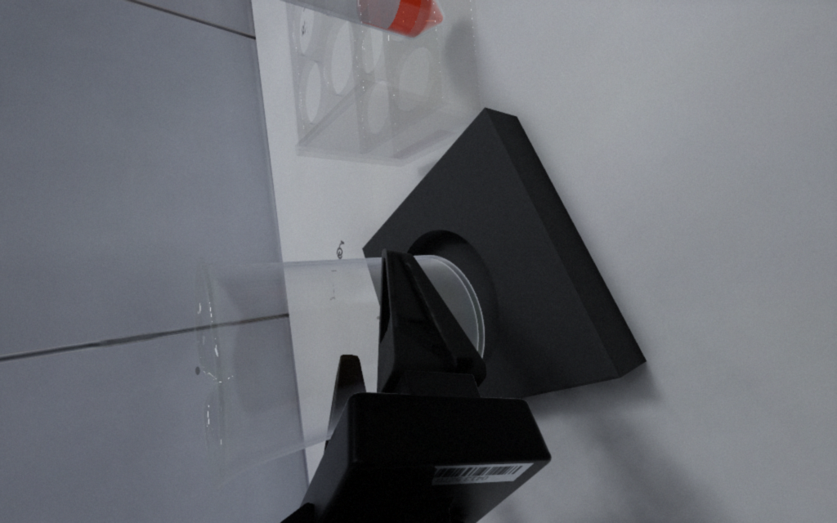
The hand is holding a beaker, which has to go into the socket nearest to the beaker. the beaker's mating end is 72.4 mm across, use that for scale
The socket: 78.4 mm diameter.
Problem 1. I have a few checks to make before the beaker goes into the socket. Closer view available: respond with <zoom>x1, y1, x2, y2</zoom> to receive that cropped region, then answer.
<zoom>170, 23, 670, 523</zoom>
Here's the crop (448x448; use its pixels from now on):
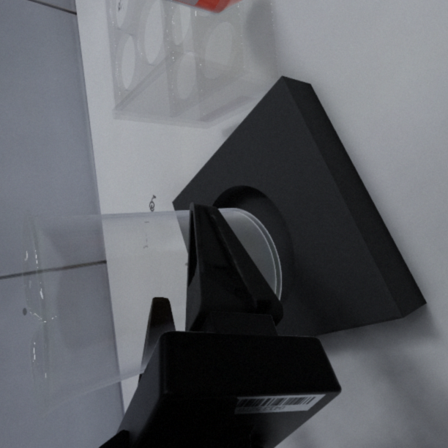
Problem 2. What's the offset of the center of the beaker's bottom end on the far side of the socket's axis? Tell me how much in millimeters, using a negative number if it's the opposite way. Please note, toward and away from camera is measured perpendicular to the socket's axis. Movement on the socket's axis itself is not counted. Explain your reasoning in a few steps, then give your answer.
Leading end at [239, 268], socket at [242, 251]
Gap along the axis ≈ 1.3 mm
Pushed straight in, it lands at [241, 267]
Its miss has a component of 4.4 px further from the camera
Scale that way ≈ 1.07 px/mm
Offset = 4.4 / 1.07 = 4.1 mm
Answer: 4.1
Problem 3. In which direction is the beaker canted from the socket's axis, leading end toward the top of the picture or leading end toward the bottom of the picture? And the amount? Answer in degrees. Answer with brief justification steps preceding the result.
Leading end at [239, 268]
50 mm back along its center line: [162, 283]
If it were straight, that would be at [164, 286]
The difference has a component of 2.9 px toward the top of the picture
At about 2.03 px/mm, that's 2.9 / 2.03 = 1.4 mm
Its back end leans asin(1.4 / 50) = 2° that way, so its leading end points toward the bottom of the picture
Answer: Down, 2°
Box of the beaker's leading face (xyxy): [207, 209, 283, 328]
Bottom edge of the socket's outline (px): [257, 318]
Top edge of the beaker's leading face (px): [228, 211]
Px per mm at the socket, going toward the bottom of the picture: 1.7
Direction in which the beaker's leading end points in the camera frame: [0.80, -0.05, 0.59]
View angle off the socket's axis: 50°
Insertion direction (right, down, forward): [0.79, -0.07, 0.61]
